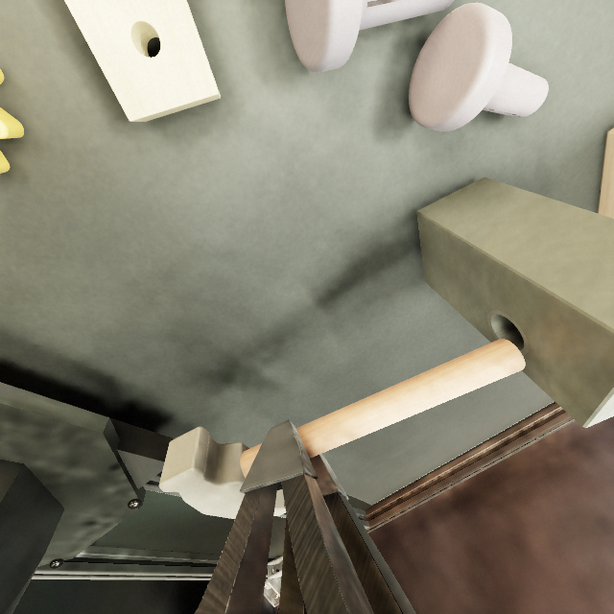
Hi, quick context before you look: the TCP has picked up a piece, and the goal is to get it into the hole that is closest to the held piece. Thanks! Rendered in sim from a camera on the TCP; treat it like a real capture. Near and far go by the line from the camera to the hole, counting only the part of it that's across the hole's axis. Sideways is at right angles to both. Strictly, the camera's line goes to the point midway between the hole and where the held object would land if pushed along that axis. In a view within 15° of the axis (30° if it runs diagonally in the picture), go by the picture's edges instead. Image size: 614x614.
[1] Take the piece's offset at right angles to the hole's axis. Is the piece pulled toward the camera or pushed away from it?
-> pulled
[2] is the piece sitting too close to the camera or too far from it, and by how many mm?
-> too close to the camera, 5 mm
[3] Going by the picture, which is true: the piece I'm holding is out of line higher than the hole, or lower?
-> lower
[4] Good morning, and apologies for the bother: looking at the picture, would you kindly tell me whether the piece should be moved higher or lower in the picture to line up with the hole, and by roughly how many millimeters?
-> Higher, by 8 mm
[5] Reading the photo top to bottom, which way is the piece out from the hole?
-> Toward the bottom
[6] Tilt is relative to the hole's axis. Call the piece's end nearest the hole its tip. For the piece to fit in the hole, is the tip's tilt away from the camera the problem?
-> No
